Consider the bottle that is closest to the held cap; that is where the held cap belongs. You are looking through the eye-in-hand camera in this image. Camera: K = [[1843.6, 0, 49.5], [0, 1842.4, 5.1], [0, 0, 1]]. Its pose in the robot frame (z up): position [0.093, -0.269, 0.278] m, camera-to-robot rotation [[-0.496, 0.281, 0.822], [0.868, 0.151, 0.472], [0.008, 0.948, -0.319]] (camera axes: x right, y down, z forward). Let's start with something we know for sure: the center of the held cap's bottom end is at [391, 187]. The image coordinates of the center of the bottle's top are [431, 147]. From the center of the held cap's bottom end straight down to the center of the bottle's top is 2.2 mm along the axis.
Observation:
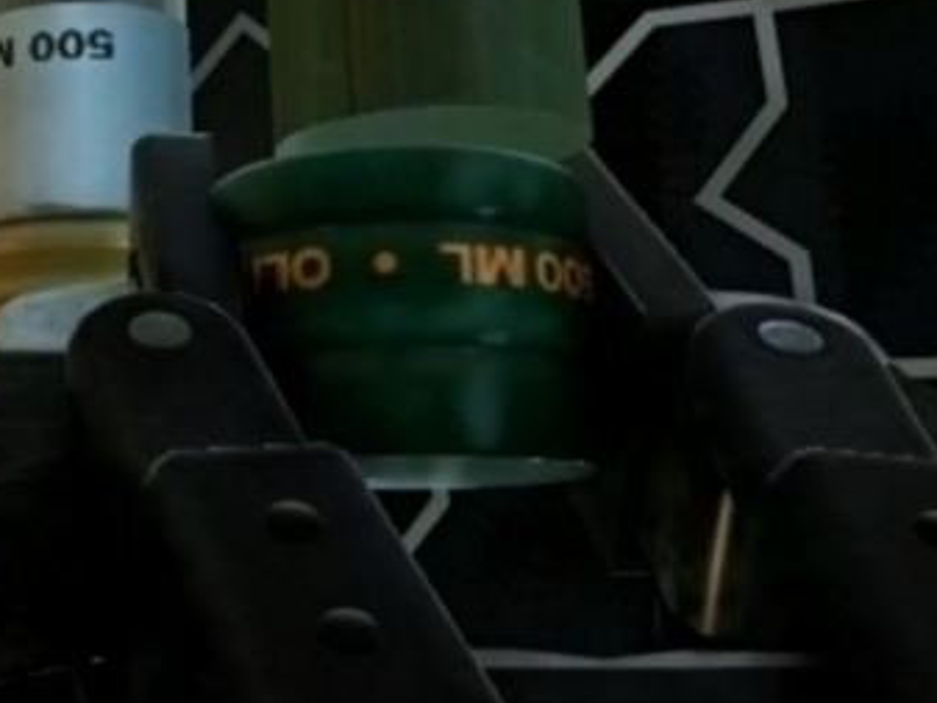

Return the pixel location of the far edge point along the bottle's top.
[432, 182]
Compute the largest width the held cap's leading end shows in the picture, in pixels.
381 px
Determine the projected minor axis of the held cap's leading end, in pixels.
87 px
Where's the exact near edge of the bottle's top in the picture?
[430, 106]
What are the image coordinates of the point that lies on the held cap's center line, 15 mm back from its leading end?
[400, 370]
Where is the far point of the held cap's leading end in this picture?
[396, 226]
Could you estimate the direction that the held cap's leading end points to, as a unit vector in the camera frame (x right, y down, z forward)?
[0.01, -0.95, 0.33]
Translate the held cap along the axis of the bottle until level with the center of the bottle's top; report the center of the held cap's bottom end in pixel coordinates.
[389, 162]
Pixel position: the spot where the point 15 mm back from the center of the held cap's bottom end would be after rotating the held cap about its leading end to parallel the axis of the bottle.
[404, 370]
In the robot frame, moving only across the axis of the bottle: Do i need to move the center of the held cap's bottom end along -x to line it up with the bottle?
yes
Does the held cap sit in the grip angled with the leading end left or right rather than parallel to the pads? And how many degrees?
0 deg
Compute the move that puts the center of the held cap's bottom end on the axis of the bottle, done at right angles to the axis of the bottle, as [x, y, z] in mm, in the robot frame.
[-5.5, -0.3, 0.0]
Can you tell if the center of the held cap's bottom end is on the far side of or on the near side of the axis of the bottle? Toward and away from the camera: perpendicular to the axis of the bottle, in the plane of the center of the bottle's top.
far side
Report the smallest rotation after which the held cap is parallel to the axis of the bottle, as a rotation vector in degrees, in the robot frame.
[-1, 0, 0]
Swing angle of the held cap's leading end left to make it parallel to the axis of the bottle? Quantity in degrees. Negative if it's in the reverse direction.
+1
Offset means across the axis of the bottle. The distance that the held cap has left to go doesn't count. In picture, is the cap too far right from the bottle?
No
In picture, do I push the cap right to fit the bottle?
Yes
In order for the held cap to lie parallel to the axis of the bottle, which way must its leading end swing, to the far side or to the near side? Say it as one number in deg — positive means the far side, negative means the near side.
-1
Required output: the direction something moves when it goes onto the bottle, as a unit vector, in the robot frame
[0.00, 0.00, -1.00]
